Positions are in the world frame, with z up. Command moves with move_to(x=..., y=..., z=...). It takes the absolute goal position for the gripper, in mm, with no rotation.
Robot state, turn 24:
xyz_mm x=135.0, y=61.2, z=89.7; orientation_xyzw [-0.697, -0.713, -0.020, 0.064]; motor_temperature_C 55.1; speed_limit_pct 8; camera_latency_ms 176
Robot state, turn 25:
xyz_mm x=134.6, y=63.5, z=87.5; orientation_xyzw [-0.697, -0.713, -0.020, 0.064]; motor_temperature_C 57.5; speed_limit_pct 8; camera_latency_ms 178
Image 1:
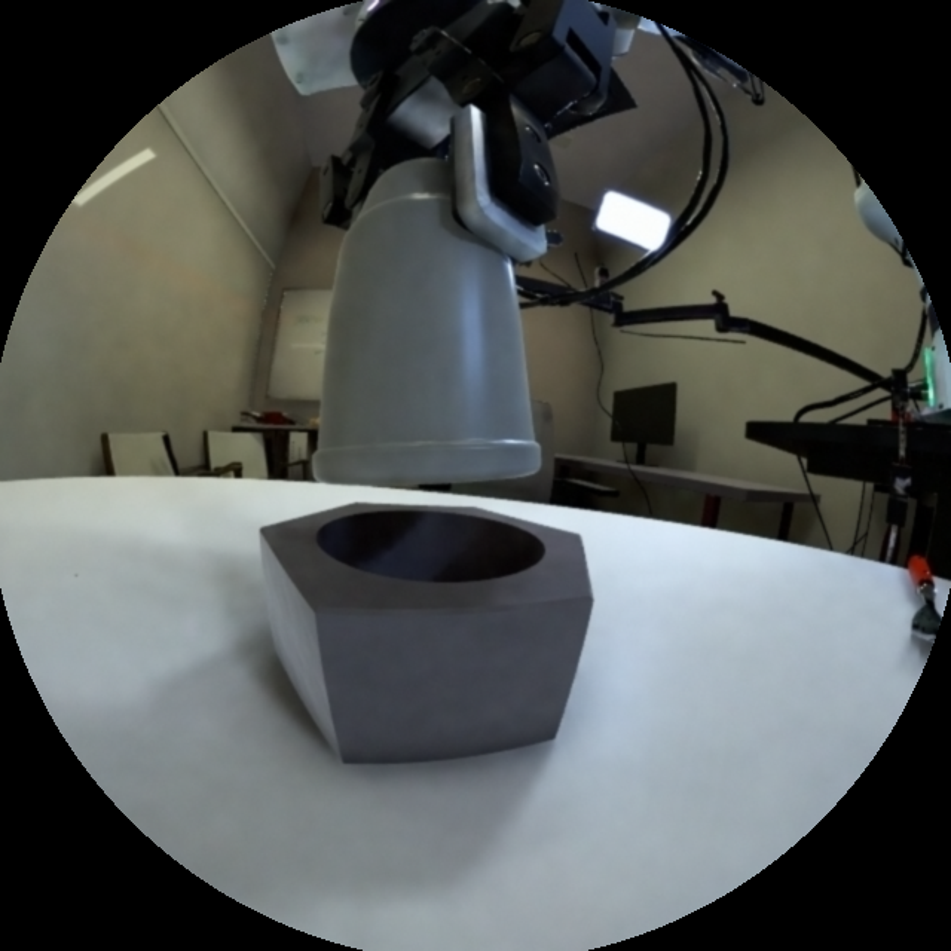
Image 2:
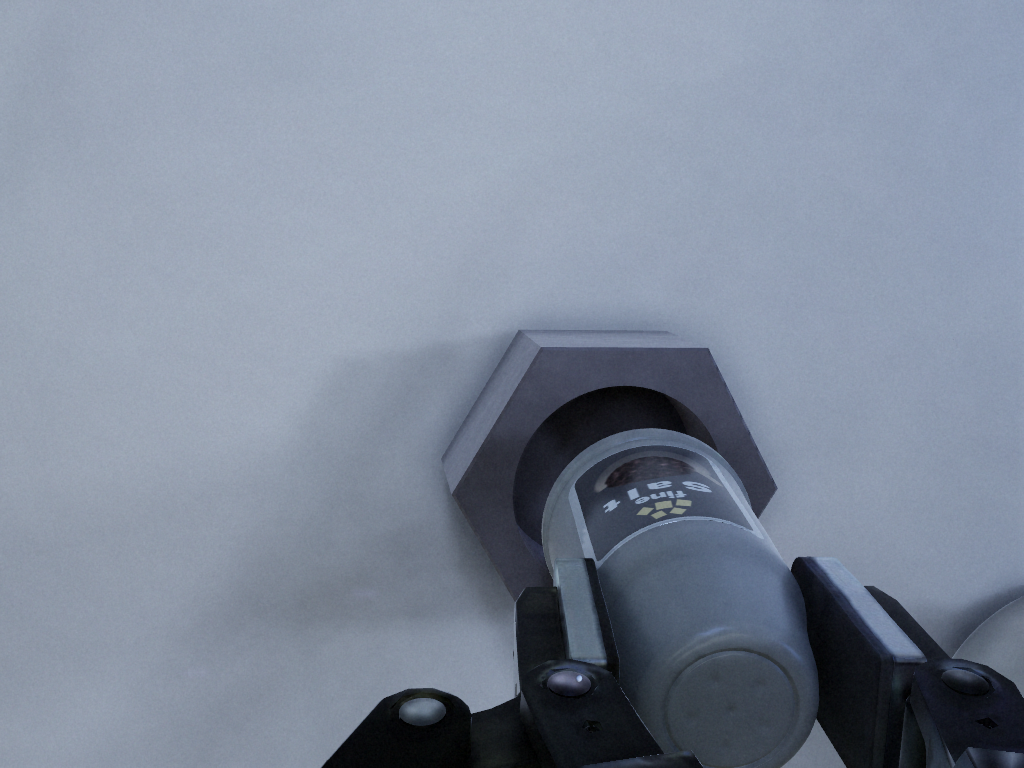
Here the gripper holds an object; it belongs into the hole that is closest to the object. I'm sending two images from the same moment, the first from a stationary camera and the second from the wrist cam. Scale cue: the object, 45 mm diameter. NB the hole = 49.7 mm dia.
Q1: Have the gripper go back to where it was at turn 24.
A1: move_to(x=135.0, y=61.2, z=89.7)
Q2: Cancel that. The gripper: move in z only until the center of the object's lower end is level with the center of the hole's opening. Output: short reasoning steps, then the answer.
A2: Now at x=134.6, y=63.5, z=87.5
Move by x=0.0, y=0.0, z=-13.5
x: 134.6 + 0.0 = 134.6
y: 63.5 + 0.0 = 63.5
z: 87.5 - 13.5 = 74.0
So: move_to(x=134.6, y=63.5, z=74.0)
